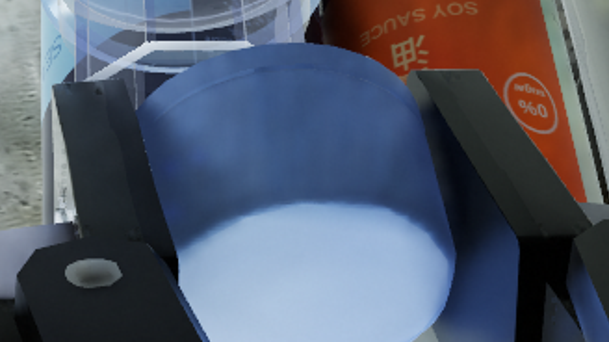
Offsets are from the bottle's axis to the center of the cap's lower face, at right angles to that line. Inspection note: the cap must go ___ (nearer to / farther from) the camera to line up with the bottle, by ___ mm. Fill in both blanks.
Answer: Nearer to, 1.9 mm
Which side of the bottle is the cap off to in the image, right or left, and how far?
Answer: Right, 7.6 mm
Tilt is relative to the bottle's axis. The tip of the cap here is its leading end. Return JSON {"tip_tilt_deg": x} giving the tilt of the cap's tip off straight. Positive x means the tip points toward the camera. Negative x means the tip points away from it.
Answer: {"tip_tilt_deg": -5}
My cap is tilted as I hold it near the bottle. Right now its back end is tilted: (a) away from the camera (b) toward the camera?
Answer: b
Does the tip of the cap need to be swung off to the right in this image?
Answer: Yes.
